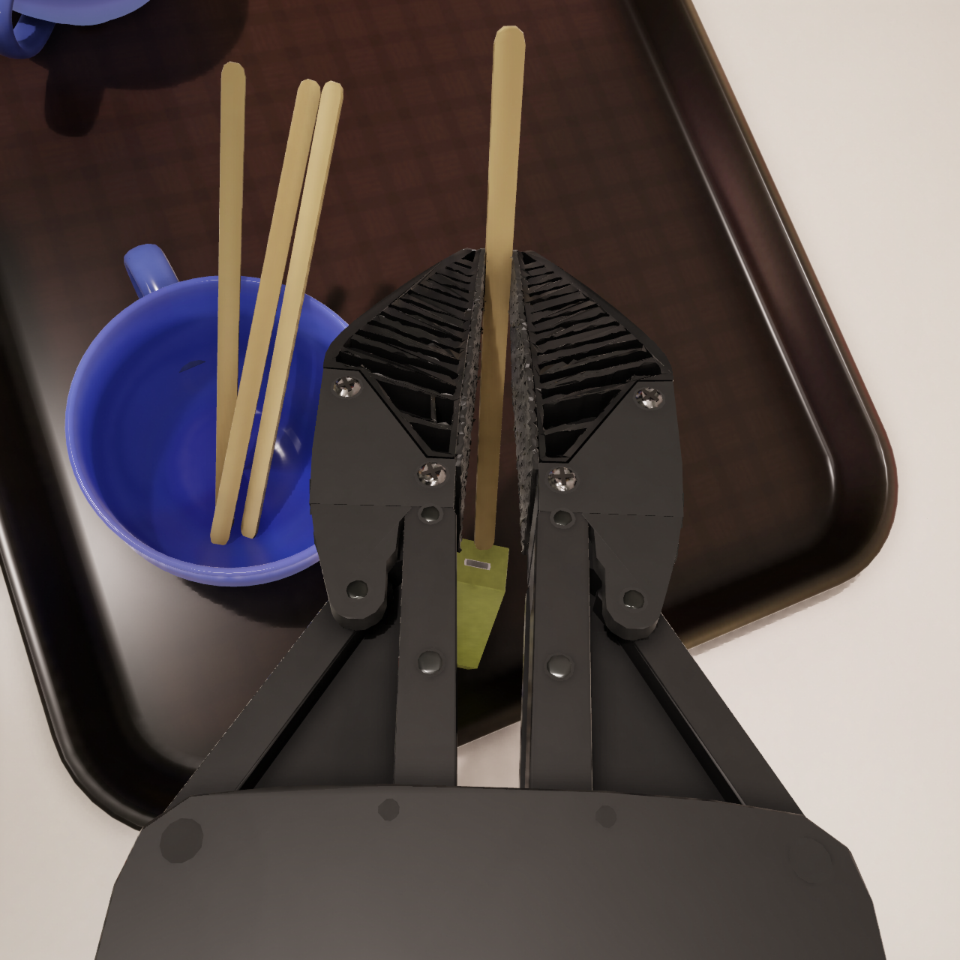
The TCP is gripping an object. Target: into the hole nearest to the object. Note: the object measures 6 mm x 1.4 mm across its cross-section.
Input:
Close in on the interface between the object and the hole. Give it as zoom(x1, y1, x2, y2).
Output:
zoom(430, 460, 550, 580)
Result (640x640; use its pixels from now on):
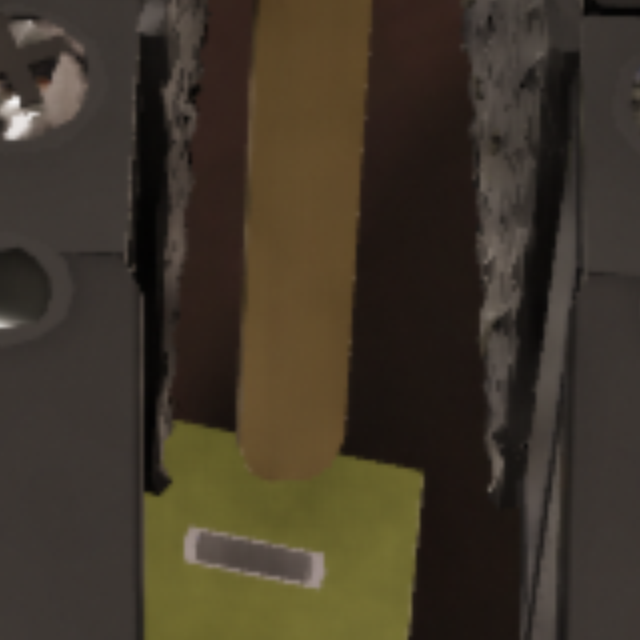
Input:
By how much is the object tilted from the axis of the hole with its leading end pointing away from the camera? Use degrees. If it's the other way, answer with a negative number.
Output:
0
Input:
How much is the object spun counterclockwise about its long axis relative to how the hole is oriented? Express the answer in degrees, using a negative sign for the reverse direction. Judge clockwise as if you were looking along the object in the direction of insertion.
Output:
14
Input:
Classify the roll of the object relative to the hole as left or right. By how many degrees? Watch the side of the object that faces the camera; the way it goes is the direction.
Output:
Right, 14°
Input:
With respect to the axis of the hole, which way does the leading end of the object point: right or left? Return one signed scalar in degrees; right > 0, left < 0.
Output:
10
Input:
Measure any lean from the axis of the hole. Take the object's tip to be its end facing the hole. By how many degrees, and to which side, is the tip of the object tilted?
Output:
10° to the right
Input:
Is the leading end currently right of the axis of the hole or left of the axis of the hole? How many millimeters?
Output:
Right, 0.4 mm
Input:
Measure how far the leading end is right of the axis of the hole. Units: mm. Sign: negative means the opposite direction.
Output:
0.4
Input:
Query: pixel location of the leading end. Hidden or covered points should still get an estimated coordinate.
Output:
(288, 472)
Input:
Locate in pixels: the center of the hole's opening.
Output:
(254, 557)
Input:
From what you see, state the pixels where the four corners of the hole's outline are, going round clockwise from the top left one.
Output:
(197, 530), (315, 555), (311, 584), (193, 560)
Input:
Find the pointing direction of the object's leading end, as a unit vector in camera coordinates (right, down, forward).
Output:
[-0.03, 0.73, 0.68]
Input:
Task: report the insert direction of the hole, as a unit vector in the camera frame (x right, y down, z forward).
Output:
[-0.20, 0.69, 0.70]
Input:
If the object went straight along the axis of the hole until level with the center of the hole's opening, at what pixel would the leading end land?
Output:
(259, 563)
